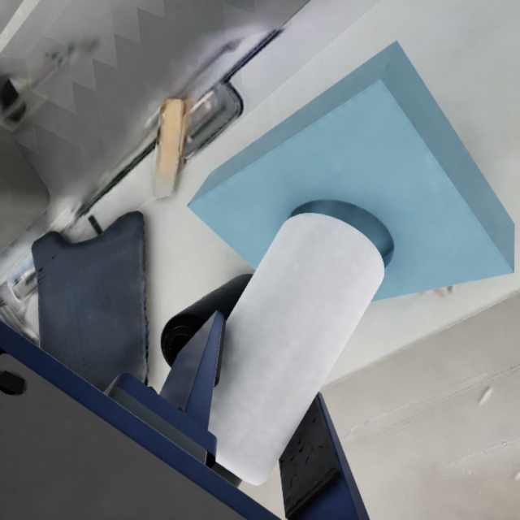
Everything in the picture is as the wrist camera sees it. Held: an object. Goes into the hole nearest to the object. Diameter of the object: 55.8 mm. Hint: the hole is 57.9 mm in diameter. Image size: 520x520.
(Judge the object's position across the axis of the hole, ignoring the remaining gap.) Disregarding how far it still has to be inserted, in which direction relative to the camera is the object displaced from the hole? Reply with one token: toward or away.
toward
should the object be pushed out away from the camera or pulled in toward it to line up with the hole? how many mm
pushed out away from the camera, 5.5 mm
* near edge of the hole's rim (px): [351, 203]
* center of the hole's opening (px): [336, 242]
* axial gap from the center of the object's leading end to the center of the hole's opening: 10.2 mm
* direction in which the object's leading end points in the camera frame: [0.51, -0.75, 0.43]
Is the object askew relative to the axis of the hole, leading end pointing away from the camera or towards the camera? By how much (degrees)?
towards, 8°
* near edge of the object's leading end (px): [343, 218]
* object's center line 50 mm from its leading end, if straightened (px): [303, 332]
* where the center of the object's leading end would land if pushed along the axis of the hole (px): [338, 235]
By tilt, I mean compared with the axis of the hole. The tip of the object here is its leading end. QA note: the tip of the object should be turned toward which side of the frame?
Left
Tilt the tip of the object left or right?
Left
